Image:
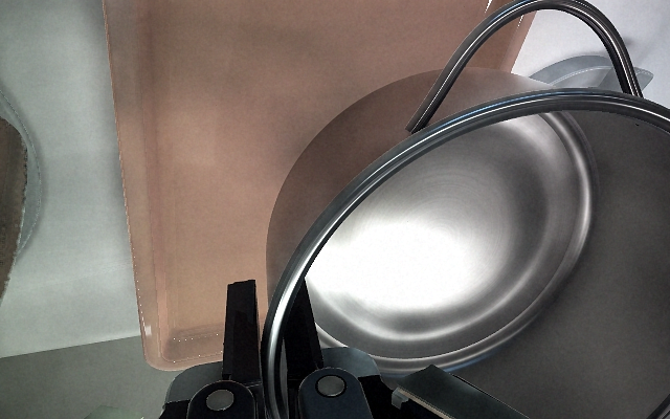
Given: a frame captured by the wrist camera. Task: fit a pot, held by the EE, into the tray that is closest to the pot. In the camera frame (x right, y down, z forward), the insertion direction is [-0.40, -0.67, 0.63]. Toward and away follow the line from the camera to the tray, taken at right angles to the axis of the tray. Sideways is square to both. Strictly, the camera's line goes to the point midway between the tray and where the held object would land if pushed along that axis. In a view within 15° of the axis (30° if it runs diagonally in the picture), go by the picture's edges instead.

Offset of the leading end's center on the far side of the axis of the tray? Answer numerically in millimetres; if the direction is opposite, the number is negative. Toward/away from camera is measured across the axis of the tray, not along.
-10.3

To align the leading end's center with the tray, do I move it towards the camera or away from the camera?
Away

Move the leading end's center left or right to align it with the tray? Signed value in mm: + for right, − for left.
-26.0

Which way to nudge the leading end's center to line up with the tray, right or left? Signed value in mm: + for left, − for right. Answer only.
26.0

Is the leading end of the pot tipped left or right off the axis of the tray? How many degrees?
2° right

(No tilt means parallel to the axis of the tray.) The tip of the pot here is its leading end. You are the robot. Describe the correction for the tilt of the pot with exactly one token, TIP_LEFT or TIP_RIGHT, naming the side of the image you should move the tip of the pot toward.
TIP_LEFT

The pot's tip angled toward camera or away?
away

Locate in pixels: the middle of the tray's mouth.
[322, 194]

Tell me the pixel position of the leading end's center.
[436, 238]

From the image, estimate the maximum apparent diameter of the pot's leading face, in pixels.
333

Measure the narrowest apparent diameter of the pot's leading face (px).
272

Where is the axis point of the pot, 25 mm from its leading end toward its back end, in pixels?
[467, 279]

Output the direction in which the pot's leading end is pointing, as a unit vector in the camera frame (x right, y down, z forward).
[-0.19, -0.42, 0.89]

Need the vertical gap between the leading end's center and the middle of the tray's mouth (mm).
52.9

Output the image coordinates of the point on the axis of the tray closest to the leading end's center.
[380, 292]

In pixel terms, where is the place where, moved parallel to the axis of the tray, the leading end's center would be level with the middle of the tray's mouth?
[366, 144]

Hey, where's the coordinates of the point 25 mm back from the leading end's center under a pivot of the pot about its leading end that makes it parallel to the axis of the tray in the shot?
[479, 296]

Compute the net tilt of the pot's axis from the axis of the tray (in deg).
23
